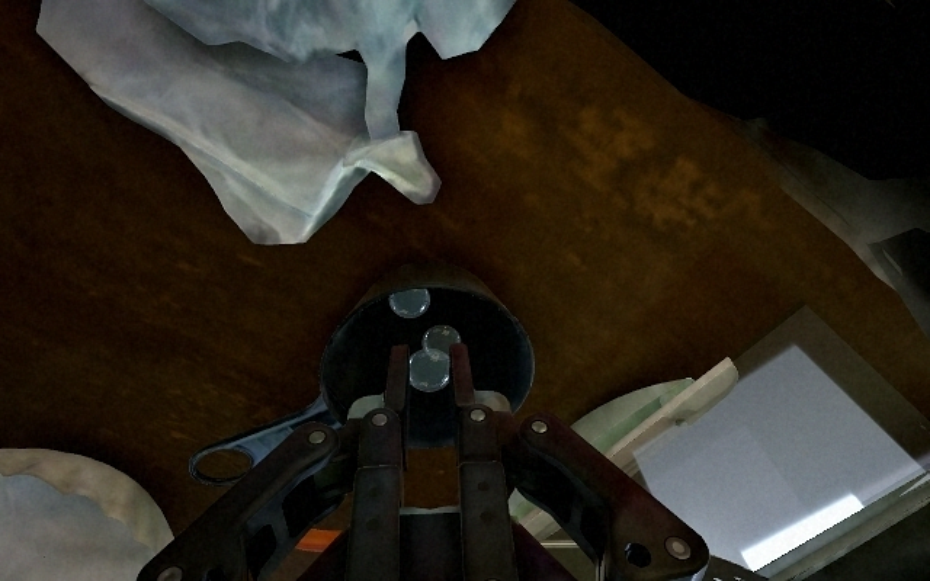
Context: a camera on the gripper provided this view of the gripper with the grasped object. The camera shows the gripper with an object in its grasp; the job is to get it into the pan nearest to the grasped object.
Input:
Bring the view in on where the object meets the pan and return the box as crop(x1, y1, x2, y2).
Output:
crop(130, 150, 510, 530)
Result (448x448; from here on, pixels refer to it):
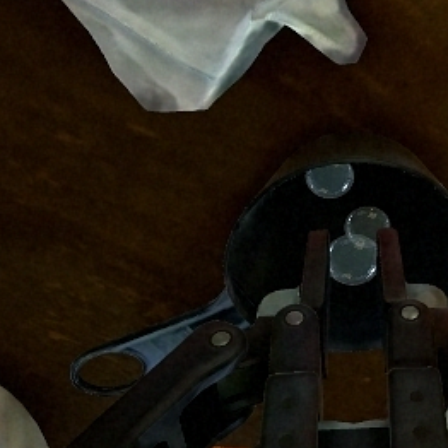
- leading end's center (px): (353, 253)
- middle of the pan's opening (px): (351, 265)
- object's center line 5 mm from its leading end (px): (353, 262)
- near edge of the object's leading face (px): (353, 231)
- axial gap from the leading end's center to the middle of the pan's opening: 6.0 mm
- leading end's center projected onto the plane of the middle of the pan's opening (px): (353, 242)
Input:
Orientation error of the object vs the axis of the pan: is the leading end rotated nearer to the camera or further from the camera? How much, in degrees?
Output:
further, 2°
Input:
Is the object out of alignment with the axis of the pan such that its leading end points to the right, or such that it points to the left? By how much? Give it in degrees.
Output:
0°
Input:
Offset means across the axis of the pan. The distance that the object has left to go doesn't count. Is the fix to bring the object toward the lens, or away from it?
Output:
Away from the lens, 10.1 mm.
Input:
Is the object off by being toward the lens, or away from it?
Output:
Toward the lens, 10.1 mm.
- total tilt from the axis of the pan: 2°
